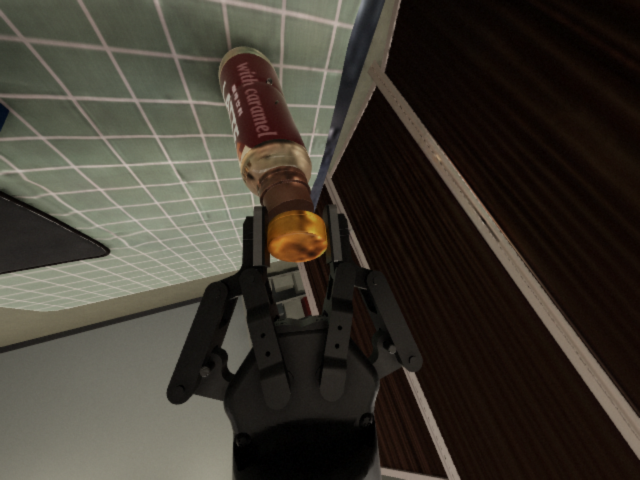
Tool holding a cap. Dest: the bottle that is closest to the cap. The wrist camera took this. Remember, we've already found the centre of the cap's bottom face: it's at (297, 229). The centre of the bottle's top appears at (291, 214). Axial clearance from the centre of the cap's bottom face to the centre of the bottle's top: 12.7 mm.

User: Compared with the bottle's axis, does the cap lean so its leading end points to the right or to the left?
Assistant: right

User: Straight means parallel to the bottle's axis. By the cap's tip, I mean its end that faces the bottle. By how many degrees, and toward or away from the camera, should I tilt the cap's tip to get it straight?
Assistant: 11 degrees, toward the camera.

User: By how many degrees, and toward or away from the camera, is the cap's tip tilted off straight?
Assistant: 11 degrees, away from the camera.

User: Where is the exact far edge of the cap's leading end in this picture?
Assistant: (300, 244)

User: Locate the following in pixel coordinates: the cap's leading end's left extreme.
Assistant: (268, 233)

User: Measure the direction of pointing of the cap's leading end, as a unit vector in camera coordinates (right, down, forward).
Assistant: [-0.11, -0.83, 0.55]

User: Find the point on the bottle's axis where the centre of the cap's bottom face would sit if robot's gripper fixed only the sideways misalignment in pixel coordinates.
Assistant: (296, 229)

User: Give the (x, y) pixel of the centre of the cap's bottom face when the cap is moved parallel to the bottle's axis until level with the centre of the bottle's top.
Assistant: (292, 214)
